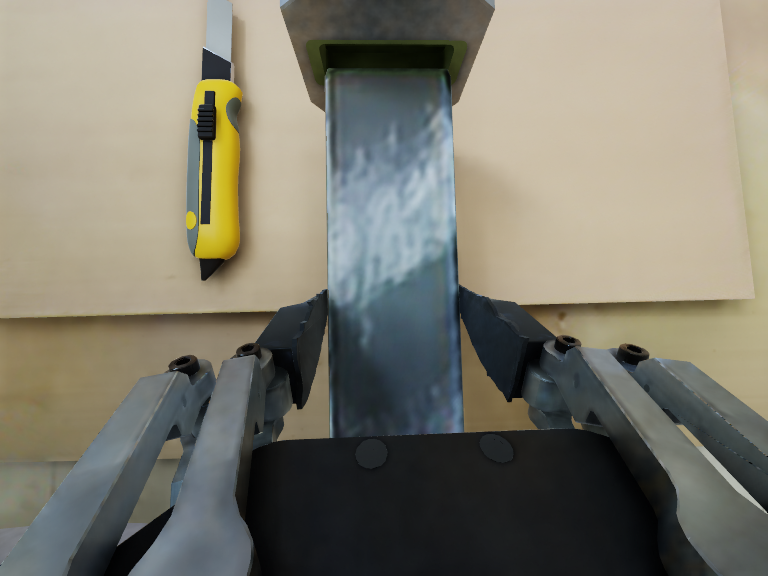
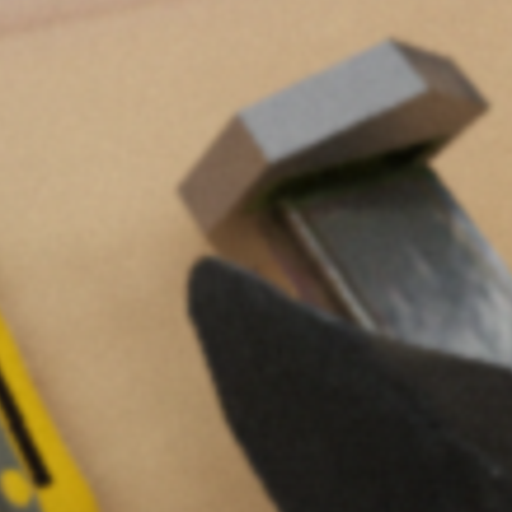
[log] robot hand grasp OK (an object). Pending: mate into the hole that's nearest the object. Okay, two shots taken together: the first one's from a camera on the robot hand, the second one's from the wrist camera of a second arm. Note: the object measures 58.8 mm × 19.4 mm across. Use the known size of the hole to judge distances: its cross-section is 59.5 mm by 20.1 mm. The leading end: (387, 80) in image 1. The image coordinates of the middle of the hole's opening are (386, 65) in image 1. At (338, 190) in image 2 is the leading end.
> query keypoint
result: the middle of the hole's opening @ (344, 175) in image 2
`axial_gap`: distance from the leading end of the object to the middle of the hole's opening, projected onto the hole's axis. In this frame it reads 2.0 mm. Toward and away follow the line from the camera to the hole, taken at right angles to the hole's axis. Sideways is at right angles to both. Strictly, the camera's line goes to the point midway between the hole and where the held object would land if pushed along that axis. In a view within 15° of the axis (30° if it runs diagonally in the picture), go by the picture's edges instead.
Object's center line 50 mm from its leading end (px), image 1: (389, 180)
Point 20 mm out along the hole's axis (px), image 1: (387, 105)
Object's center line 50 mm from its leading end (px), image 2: (429, 321)
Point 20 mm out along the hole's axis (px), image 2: (379, 225)
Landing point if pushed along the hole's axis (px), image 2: (334, 185)
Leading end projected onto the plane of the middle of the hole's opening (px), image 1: (387, 77)

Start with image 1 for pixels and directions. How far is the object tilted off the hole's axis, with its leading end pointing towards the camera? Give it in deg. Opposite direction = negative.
1

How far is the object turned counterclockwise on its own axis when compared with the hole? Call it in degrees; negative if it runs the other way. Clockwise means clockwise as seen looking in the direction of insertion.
-1

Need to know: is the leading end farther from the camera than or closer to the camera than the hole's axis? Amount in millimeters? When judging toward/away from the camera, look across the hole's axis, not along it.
Farther, 7 mm

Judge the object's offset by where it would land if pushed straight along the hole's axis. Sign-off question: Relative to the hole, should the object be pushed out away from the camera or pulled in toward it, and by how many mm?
In toward the camera, 7 mm

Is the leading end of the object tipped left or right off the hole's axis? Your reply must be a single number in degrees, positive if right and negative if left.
0
